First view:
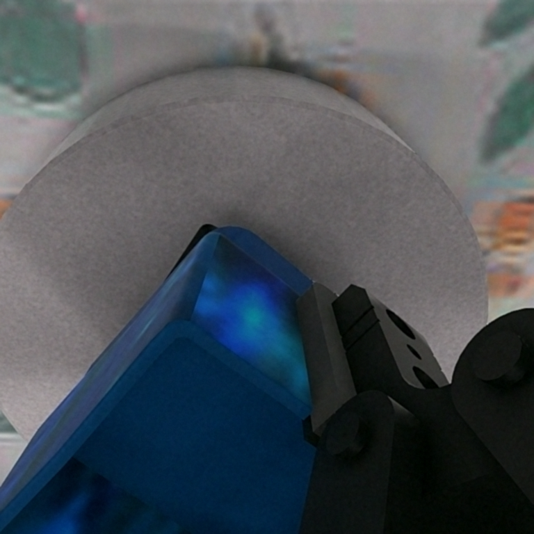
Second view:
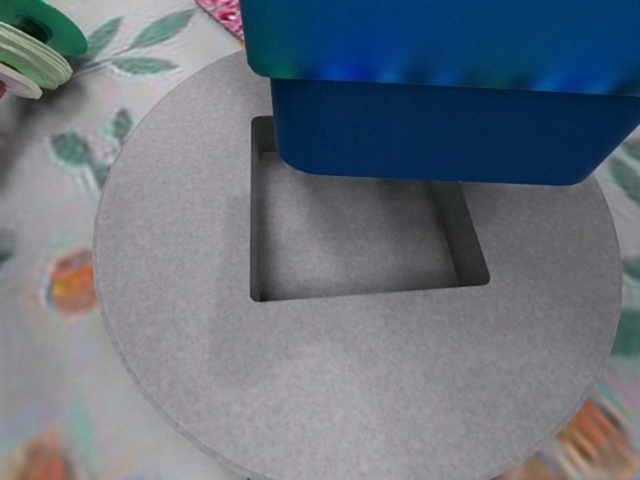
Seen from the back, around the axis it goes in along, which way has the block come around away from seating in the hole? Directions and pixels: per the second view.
Clockwise
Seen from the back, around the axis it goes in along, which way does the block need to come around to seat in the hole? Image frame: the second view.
Counterclockwise
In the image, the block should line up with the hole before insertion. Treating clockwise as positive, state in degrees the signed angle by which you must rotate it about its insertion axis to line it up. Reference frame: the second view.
-7°
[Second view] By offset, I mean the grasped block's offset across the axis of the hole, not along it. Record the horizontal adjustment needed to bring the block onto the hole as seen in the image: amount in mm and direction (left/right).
7.0 mm left
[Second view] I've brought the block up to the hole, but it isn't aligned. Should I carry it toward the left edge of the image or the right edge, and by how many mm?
The left edge, 7.0 mm
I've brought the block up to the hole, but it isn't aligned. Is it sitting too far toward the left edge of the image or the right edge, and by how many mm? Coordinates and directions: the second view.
The right edge, 7.0 mm
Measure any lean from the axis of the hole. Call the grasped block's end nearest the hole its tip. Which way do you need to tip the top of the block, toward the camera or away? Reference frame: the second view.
toward
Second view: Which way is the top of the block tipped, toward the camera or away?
away
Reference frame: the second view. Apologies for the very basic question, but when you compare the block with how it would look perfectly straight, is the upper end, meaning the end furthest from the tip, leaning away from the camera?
Yes
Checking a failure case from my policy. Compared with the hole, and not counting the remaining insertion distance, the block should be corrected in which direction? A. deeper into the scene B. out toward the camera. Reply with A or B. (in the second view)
B
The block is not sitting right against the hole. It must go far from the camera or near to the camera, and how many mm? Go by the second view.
Near to the camera, by 11.3 mm.
